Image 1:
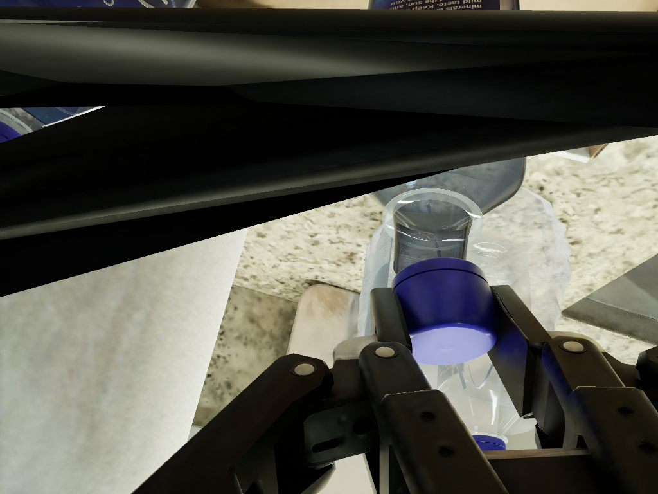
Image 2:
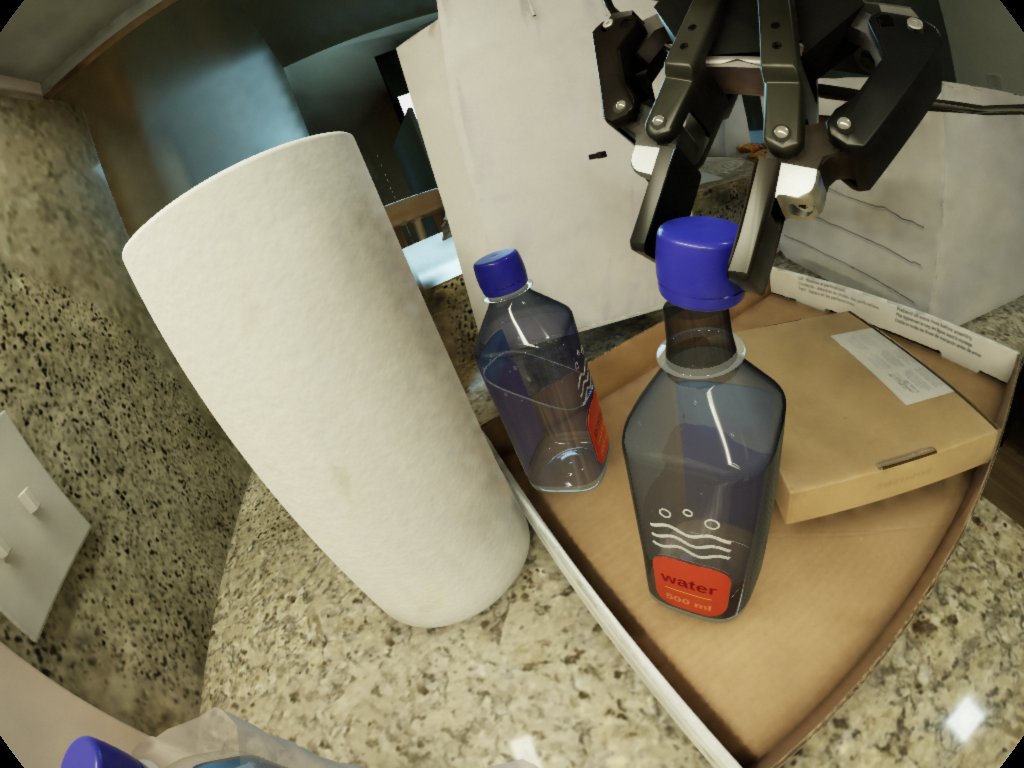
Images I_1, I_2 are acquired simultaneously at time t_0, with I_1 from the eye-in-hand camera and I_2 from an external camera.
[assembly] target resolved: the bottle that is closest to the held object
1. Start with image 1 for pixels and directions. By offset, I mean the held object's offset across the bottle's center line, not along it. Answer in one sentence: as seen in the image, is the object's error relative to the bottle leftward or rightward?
Its error is rightward.
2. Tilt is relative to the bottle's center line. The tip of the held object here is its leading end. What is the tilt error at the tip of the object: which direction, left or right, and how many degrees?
Left, 9°
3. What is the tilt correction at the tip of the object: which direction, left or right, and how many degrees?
Right, 9°
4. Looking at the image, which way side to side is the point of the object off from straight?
Left
